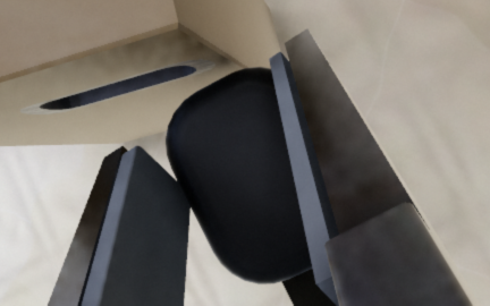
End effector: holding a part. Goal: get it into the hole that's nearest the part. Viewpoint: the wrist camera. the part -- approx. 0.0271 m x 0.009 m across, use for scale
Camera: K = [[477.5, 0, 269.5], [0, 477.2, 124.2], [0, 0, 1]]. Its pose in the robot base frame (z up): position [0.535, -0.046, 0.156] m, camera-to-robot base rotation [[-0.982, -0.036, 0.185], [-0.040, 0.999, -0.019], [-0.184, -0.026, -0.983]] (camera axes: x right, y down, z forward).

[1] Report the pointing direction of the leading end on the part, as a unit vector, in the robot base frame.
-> [0.48, -0.88, 0.08]
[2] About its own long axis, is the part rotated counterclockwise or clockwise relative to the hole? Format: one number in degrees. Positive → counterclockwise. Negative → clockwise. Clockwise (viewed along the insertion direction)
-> -1
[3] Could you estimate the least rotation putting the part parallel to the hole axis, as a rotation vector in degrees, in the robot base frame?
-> [5, 1, -12]
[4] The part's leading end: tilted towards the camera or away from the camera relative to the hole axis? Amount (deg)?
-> 0°
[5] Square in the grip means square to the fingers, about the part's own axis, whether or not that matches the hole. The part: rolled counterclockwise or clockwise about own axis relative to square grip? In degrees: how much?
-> 6° clockwise
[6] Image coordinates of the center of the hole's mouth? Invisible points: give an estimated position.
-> (118, 88)
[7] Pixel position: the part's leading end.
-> (215, 82)
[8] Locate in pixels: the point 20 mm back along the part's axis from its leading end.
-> (266, 185)
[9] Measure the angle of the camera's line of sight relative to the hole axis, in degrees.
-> 78
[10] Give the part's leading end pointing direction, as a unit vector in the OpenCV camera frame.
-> [-0.45, -0.89, 0.02]
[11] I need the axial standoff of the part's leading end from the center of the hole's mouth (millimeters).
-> 3
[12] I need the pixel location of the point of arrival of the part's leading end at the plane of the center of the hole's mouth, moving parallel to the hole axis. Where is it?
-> (211, 67)
